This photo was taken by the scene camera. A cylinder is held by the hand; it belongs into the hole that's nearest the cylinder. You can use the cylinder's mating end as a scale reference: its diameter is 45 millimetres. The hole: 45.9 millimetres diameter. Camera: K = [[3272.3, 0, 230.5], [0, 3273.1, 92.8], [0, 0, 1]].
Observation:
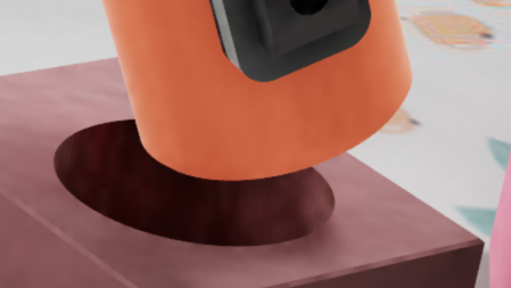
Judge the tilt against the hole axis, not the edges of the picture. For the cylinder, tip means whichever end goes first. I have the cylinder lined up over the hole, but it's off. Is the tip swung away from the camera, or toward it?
Away from the camera.
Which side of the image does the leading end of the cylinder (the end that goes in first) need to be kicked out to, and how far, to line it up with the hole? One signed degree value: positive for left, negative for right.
21.9°
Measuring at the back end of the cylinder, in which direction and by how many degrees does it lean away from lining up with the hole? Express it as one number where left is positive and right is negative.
+21.9°
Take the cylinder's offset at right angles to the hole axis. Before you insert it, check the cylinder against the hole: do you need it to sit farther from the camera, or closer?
Closer
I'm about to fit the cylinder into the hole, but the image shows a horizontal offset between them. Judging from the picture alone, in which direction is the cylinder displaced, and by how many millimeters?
Right, 10.6 mm.
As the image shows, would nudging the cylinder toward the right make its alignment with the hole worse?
Yes
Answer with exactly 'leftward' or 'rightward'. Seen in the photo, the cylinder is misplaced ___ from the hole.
rightward
